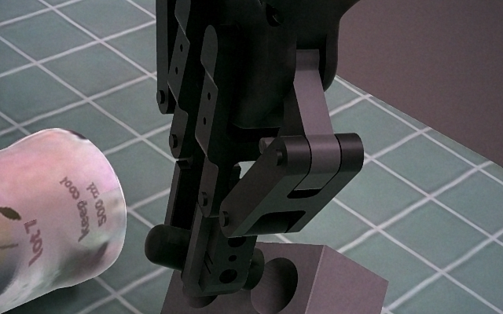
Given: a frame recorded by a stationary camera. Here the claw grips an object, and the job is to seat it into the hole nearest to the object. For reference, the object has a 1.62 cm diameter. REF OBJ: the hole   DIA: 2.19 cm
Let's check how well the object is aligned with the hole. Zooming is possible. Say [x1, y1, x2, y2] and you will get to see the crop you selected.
[150, 104, 360, 314]
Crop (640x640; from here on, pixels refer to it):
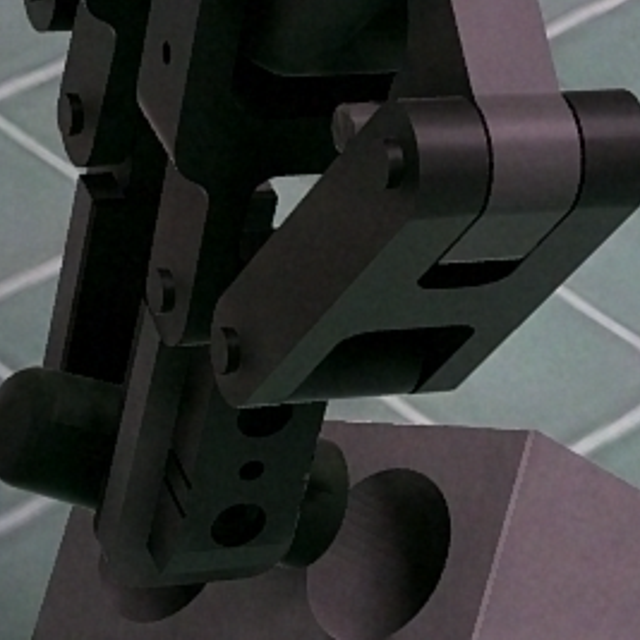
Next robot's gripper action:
Swing the object's tail end 10.3° up in the image and 6.2° towards the camera, pivoting on its leading end. Move the object 9 mm towards the camera. Then push it straight in.
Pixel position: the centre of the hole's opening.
(378,555)
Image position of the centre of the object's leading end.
(305,502)
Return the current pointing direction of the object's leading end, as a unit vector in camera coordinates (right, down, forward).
[0.78, 0.26, 0.57]
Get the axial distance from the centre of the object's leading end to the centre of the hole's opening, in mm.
6 mm
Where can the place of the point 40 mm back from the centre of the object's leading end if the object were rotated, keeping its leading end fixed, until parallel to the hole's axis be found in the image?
(75,379)
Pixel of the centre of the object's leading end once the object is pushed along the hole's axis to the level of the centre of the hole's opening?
(338,519)
